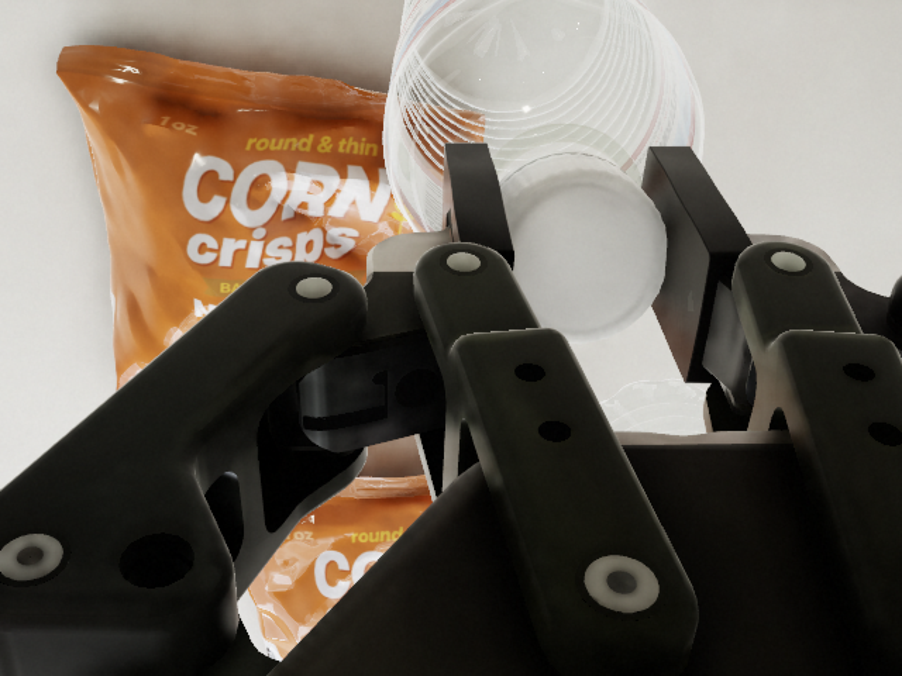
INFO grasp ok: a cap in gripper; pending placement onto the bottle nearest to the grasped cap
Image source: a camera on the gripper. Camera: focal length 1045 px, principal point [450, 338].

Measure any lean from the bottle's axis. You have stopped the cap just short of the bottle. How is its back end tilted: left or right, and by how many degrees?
Right, 5°
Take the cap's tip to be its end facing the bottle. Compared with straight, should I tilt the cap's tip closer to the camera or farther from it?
Closer to the camera.
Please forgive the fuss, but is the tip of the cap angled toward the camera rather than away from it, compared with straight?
No
